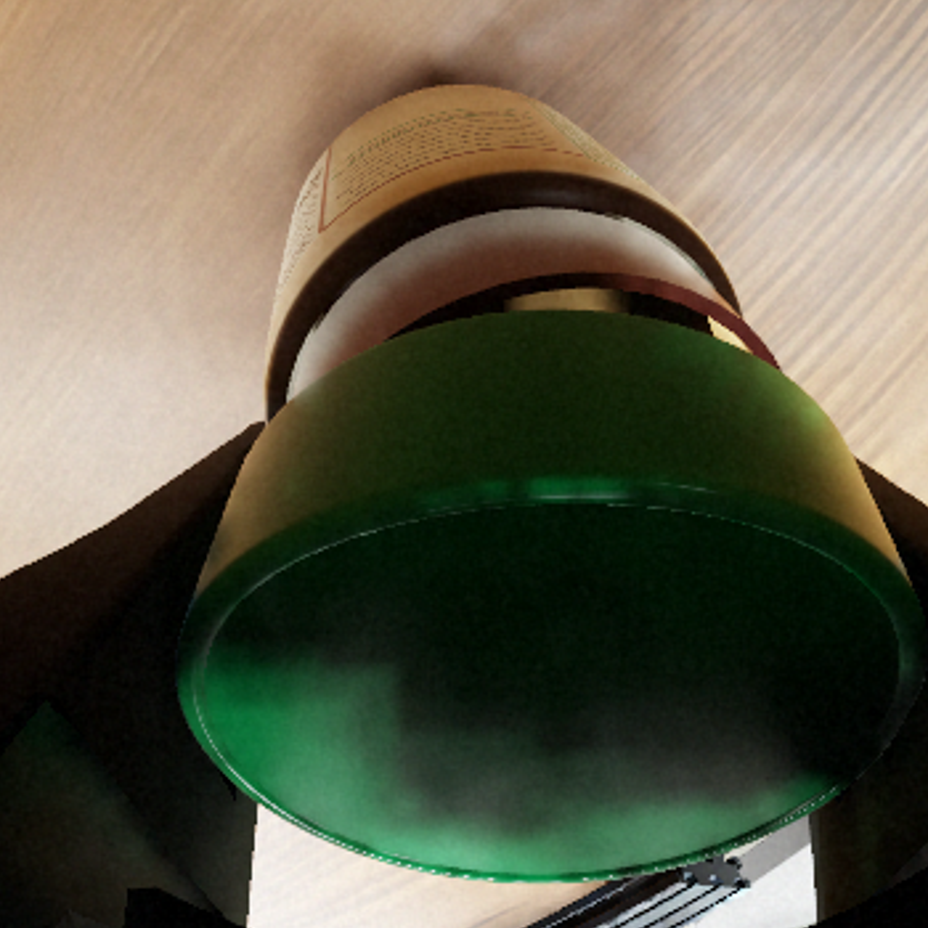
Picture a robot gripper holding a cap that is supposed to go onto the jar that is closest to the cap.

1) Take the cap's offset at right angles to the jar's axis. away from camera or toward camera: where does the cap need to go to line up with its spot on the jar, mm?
toward camera, 2.0 mm
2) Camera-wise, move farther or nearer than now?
Nearer
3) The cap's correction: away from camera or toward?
Toward the camera.
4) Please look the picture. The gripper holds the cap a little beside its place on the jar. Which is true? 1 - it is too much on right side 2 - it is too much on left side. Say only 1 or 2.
2
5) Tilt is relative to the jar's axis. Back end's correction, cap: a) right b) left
a
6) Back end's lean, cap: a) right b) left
b
